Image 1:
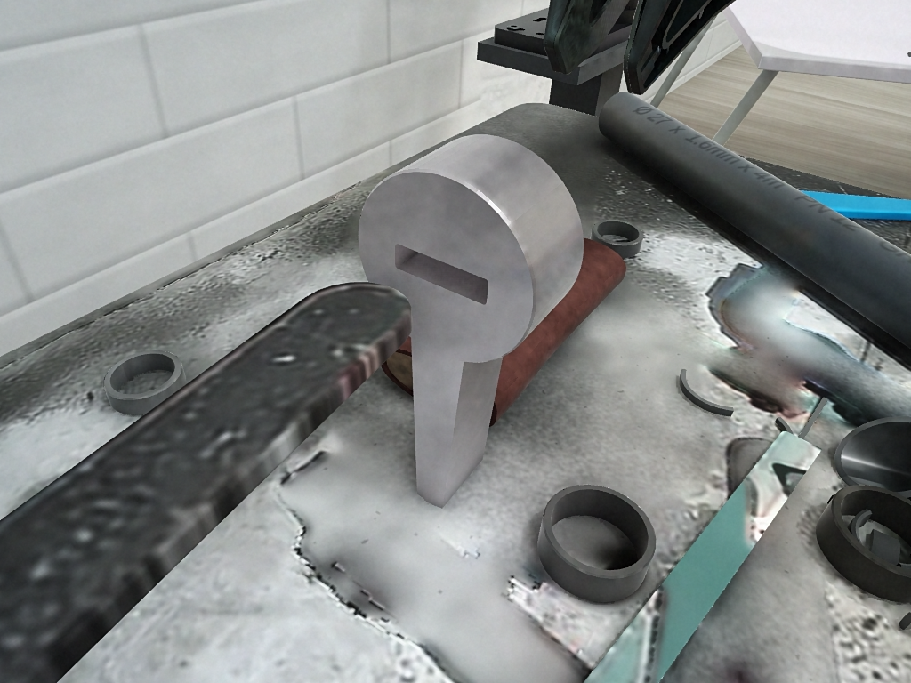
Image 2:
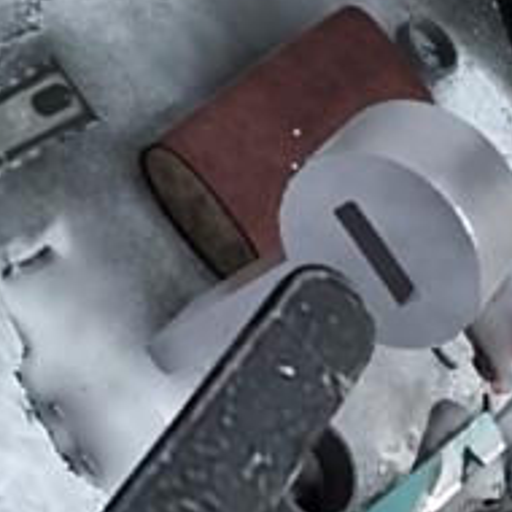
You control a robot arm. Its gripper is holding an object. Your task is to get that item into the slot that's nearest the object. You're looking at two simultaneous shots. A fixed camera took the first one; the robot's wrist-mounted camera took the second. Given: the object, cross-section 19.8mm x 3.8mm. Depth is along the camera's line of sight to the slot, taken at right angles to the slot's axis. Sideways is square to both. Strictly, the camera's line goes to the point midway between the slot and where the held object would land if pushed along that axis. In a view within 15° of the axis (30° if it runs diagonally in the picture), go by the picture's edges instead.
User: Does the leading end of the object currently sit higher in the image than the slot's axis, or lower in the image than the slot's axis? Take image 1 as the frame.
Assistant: higher

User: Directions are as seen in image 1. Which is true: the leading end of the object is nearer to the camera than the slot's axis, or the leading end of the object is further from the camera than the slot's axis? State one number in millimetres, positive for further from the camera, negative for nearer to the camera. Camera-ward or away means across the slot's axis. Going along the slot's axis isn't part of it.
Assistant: -2.4

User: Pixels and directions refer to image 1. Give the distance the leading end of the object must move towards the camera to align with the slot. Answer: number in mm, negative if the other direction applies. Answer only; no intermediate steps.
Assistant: -2.4

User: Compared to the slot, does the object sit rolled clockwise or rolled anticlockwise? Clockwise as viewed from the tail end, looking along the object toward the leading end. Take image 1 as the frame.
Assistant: anticlockwise

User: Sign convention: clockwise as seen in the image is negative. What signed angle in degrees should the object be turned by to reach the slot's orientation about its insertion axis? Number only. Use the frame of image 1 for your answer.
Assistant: -6

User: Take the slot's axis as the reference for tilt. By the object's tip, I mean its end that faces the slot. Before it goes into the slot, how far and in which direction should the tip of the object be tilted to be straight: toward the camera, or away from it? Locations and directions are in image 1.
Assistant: 4° toward the camera
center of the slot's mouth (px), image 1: (439, 273)
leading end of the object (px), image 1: (385, 292)
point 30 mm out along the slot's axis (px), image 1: (338, 353)
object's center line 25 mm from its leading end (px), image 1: (293, 369)
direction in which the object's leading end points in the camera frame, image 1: [0.47, -0.51, 0.72]
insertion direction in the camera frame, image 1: [0.54, -0.51, 0.67]
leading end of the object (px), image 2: (348, 287)
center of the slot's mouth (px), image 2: (377, 253)
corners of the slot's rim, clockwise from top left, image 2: (331, 210), (353, 198), (422, 297), (400, 307)
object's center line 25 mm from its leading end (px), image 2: (284, 377)
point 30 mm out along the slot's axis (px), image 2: (296, 343)
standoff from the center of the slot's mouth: 16.0 mm
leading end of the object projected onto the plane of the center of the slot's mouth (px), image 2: (389, 242)
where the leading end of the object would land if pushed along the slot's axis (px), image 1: (436, 254)
